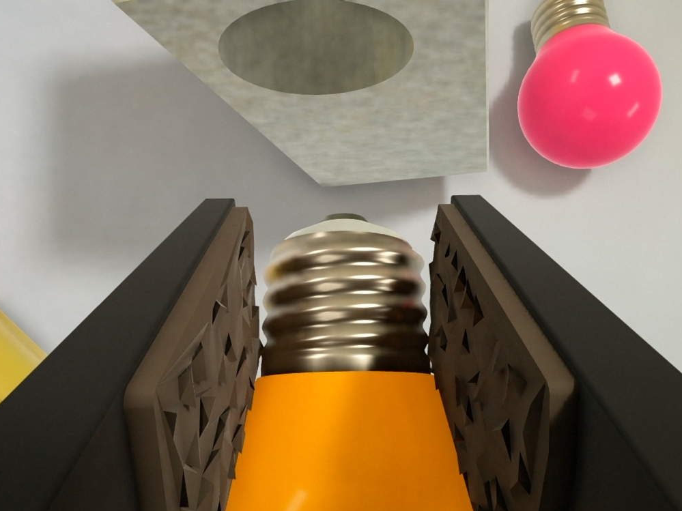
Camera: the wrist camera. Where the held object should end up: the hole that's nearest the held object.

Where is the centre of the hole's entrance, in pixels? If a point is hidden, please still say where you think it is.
x=316, y=54
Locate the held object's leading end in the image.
x=343, y=217
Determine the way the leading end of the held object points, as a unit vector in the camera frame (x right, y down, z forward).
[-0.01, -0.97, 0.26]
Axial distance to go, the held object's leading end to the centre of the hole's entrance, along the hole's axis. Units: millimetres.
30.3 mm
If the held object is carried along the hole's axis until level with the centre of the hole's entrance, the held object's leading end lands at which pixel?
x=337, y=36
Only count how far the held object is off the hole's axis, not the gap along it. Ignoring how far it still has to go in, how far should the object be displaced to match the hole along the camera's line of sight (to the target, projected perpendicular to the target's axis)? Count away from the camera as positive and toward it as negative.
+6.1 mm
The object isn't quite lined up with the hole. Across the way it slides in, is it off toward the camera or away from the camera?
toward
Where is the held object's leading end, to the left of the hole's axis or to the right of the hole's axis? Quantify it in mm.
Right, 3.7 mm
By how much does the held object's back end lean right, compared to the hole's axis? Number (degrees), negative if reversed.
-1
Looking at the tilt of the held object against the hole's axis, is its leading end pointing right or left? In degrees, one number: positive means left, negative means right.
-1
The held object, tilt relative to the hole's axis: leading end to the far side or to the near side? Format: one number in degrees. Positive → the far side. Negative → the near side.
+8
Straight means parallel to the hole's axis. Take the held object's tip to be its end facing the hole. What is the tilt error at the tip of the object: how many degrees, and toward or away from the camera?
8° away from the camera
